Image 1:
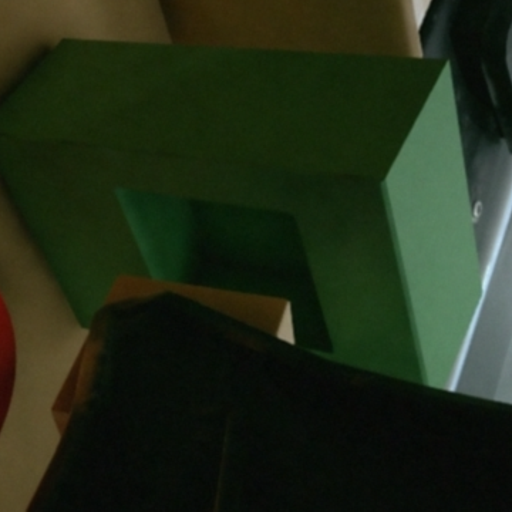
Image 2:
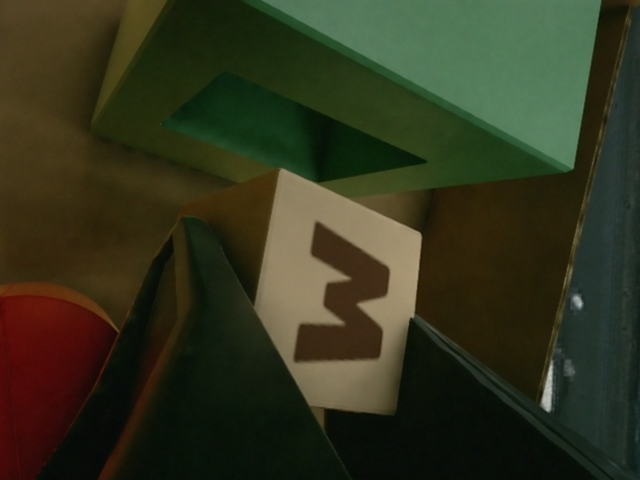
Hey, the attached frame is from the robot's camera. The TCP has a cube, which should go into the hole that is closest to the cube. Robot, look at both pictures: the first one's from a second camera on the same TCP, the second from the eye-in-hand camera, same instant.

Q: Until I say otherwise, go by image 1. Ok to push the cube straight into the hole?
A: No. Swing the cube's rear end 7° left and 6° away from the camera, pivoting on its leading end. Turn it 8° counterclockwise, as seen from its rear end. Move the cube 4.7 mm left and 2.5 mm toward the camera. Then push it straight in.
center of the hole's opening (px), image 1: (224, 271)
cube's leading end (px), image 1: (212, 342)
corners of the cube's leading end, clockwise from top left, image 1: (117, 271), (290, 297), (303, 409), (146, 380)
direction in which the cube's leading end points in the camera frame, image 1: [0.32, -0.67, 0.67]
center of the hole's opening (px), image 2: (284, 142)
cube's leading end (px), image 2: (298, 218)
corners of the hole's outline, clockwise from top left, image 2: (158, 125), (224, 69), (430, 162), (317, 183)
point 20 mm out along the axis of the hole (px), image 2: (257, 253)
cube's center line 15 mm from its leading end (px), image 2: (283, 303)
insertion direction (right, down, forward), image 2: [0.22, -0.97, 0.12]
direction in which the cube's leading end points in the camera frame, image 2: [0.15, -0.95, 0.27]
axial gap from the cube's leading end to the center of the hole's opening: 12.5 mm
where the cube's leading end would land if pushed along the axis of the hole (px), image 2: (314, 149)
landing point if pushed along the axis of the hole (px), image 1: (243, 291)
